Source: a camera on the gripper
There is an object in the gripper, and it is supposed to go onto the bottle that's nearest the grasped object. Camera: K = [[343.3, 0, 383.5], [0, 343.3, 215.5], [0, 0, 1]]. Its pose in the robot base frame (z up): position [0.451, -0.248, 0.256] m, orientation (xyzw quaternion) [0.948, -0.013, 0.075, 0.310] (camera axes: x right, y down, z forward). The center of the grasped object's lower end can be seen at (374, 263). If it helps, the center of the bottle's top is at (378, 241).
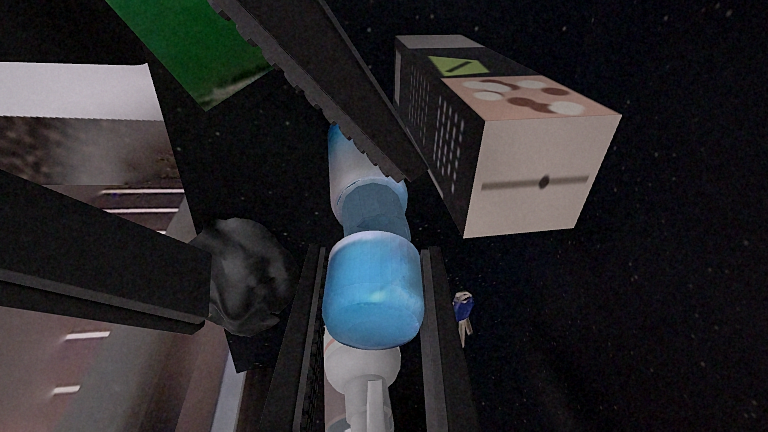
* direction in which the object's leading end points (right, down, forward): [0.00, -0.67, 0.74]
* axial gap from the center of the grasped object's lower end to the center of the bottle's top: 22.8 mm
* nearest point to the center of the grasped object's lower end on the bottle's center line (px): (385, 274)
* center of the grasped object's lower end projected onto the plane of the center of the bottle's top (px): (368, 229)
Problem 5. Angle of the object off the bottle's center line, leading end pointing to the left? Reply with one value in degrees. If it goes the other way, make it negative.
-9
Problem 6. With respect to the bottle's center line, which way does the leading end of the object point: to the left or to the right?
right
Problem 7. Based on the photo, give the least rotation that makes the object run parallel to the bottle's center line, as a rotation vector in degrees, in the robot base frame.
[-6, 9, 0]
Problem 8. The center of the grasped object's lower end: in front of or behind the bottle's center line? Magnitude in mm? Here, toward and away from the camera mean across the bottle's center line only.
in front, 8.4 mm
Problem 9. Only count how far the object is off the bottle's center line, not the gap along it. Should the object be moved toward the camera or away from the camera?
away from the camera
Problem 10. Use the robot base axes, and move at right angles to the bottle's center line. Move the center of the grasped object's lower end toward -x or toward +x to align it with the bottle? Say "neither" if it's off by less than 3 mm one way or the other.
+x
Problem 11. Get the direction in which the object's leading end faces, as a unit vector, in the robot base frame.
[0.15, 0.10, -0.98]
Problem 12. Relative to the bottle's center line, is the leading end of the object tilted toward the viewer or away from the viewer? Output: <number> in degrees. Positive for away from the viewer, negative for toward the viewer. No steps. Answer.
-5
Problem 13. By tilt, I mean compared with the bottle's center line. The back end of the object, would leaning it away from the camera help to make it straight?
No
